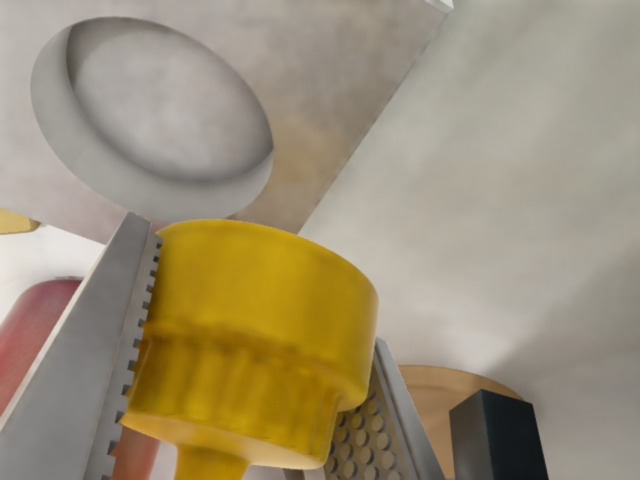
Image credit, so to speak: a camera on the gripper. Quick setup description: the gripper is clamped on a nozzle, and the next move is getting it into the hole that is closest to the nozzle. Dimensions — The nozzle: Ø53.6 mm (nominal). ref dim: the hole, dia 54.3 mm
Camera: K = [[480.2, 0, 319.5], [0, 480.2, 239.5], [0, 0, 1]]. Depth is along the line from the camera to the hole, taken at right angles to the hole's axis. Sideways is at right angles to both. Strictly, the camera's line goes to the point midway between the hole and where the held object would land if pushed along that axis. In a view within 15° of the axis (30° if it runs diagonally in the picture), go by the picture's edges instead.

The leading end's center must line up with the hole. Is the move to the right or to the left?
Left
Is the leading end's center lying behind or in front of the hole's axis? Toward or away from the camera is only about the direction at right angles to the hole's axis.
Behind
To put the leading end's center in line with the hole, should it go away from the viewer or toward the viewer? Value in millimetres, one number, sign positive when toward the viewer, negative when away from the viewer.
10.6
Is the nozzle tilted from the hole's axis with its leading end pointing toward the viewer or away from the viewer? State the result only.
Toward
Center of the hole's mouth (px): [155, 138]
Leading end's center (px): [262, 286]
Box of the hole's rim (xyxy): [30, 16, 273, 223]
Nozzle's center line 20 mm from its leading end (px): [238, 372]
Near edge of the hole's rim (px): [178, 30]
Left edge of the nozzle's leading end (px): [146, 246]
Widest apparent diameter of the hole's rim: 261 px
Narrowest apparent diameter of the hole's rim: 181 px
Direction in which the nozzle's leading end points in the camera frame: [0.19, -0.84, 0.51]
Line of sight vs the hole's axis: 42°
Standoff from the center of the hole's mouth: 22.3 mm
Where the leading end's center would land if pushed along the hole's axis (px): [277, 218]
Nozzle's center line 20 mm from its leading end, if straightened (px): [245, 366]
